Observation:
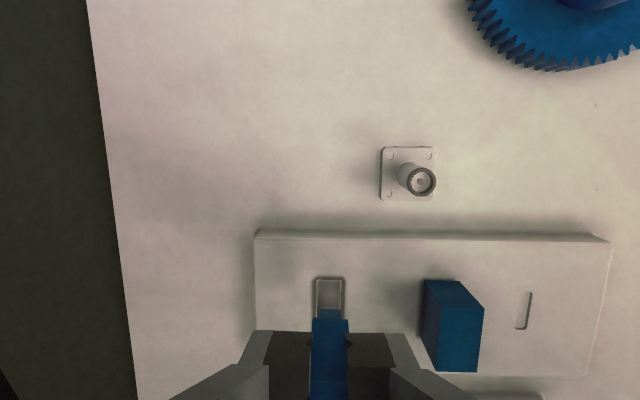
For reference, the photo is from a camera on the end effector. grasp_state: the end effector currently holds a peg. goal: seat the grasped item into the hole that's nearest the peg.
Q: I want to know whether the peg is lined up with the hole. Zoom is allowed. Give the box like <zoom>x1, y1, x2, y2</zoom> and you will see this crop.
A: <zoom>230, 200, 430, 400</zoom>
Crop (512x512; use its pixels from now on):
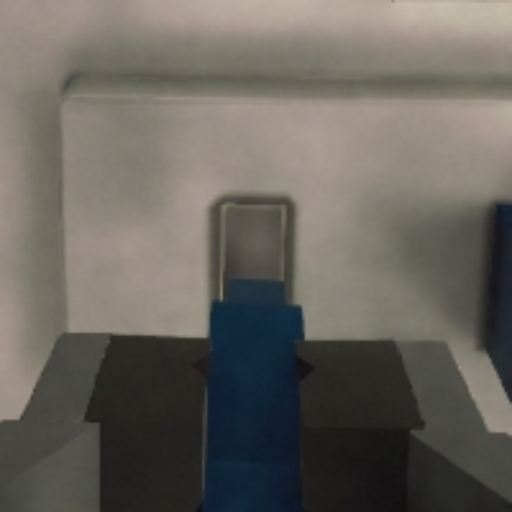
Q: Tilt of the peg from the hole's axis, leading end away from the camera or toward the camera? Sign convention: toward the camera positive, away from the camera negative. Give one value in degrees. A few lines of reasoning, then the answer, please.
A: If it were straight, the peg would be seen about 35° from end-on
It's seen about 28° from end-on
Its rear end leans 35 - 28 = 7° toward the camera, so its leading end points away from the camera
So: -7
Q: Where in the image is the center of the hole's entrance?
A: x=253, y=274
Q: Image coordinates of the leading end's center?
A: x=255, y=354
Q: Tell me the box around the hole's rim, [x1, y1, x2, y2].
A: [220, 203, 287, 342]
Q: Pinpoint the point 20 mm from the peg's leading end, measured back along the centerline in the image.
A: x=255, y=468
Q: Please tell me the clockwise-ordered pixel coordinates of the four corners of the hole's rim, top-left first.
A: x=221, y=203, x=287, y=204, x=283, y=342, x=220, y=341
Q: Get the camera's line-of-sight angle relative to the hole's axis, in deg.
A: 31°
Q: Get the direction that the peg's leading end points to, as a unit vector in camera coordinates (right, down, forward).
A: [0.03, -0.10, 0.99]
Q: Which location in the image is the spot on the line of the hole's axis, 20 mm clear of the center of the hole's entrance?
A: x=255, y=372
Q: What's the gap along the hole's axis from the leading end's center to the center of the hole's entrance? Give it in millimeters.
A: 16.7 mm
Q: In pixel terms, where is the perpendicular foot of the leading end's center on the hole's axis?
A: x=254, y=353
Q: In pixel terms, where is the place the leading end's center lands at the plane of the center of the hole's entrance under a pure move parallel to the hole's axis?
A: x=254, y=275
